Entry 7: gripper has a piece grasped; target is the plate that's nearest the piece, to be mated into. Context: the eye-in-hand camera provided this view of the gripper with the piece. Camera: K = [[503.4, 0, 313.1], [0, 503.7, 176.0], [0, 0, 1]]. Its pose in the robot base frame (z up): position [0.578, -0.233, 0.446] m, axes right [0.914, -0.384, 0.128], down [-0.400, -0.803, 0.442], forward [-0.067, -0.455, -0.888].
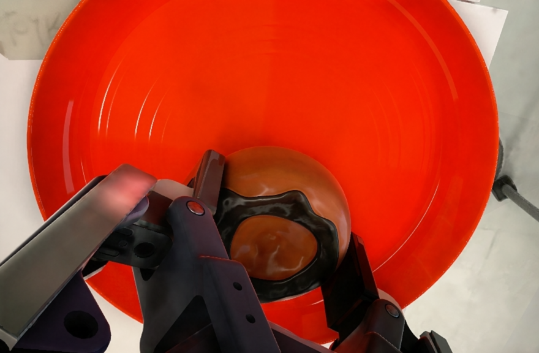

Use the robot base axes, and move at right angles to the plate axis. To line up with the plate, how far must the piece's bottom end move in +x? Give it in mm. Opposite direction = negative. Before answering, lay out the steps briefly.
Move right ≈ 3.5 mm, along [0.94, -0.33, 0.00]
Move away from the camera ≈ -11.1 mm, along [-0.33, -0.94, 0.00]
x: 3.5 × 0.94 + -11.1 × -0.33 = 7.0 mm
Answer: 7.0
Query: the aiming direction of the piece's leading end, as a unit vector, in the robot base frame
[-0.01, 0.00, -1.00]
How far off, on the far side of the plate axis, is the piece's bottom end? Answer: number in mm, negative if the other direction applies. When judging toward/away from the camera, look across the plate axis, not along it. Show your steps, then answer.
Leading end at (269, 215), plate at (274, 180)
Gap along the axis ≈ 7.3 mm
Pushed straight in, it lands at (268, 205)
Its miss has a component of 24.4 px away from the camera
Scale that way ≈ 2.2 px/mm
Offset = 24.4 / 2.2 = 11.1 mm
Answer: 11.1
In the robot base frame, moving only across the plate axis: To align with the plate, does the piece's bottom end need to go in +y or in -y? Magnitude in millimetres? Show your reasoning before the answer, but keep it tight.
Move right ≈ 3.5 mm, along [0.94, -0.33, 0.00]
Move away from the camera ≈ -11.1 mm, along [-0.33, -0.94, 0.00]
y: 3.5 × -0.33 + -11.1 × -0.94 = 9.3 mm
Answer: +y, 9.3 mm
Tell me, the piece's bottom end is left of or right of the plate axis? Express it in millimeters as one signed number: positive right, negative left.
-3.5
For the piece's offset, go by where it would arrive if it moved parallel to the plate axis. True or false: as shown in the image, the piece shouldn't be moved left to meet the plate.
True
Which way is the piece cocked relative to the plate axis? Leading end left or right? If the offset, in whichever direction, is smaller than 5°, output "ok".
ok
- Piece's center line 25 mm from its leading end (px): (273, 251)
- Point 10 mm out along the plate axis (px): (275, 192)
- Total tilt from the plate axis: 0°
